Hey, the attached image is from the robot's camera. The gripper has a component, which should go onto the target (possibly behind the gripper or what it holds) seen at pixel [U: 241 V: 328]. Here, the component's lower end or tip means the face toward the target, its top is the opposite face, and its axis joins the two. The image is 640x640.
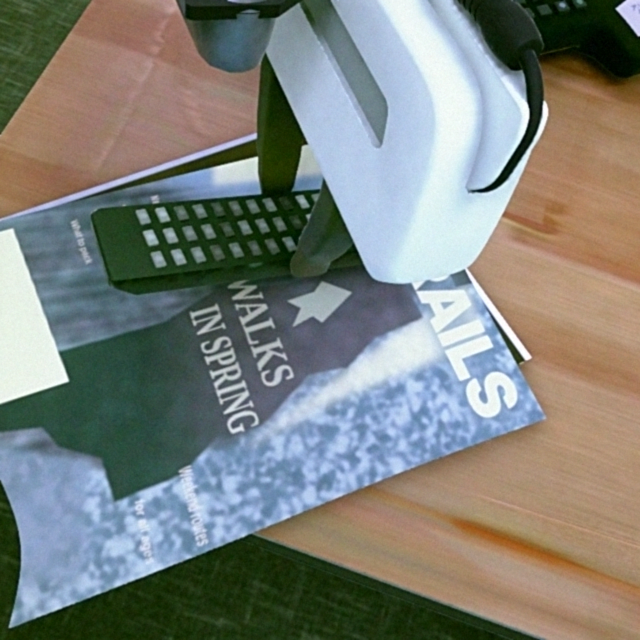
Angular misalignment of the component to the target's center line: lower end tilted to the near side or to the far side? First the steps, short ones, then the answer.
Lower end at (257, 248)
10 mm back along its center line: (261, 236)
If it were straight, that would be at (257, 239)
The difference has a component of 3.0 px to the far side
At about 1.68 px/mm, that's 3.0 / 1.68 = 1.8 mm
Its top leans asin(1.8 / 10) = 10° that way, so its lower end points to the near side
So: Near side

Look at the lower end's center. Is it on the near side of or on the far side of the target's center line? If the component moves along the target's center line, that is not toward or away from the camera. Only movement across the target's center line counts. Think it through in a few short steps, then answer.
Lower end at (257, 248), target at (241, 328)
Gap along the axis ≈ 28.0 mm
Pushed straight on, it lands at (256, 271)
Its miss has a component of 57.4 px to the far side
Scale that way ≈ 1.62 px/mm
Offset = 57.4 / 1.62 = 35.4 mm
So: Far side

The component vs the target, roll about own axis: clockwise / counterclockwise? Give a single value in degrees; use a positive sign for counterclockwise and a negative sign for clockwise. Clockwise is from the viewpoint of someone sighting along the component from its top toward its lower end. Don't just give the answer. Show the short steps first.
Across its lower end, its midline runs from (115, 266) to (376, 233)
Matched to the target, that would run from (116, 269) to (374, 230)
So it's rolled about 2° clockwise
So: -2

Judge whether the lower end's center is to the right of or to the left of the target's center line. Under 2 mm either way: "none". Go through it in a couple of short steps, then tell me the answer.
Lower end at (257, 248), target at (241, 328)
Gap along the axis ≈ 28.0 mm
Pushed straight on, it lands at (256, 271)
Its miss has a component of 13.3 px right
Scale that way ≈ 1.78 px/mm
Offset = 13.3 / 1.78 = 7.5 mm
So: Right
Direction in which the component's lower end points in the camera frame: [-0.28, 0.52, 0.81]
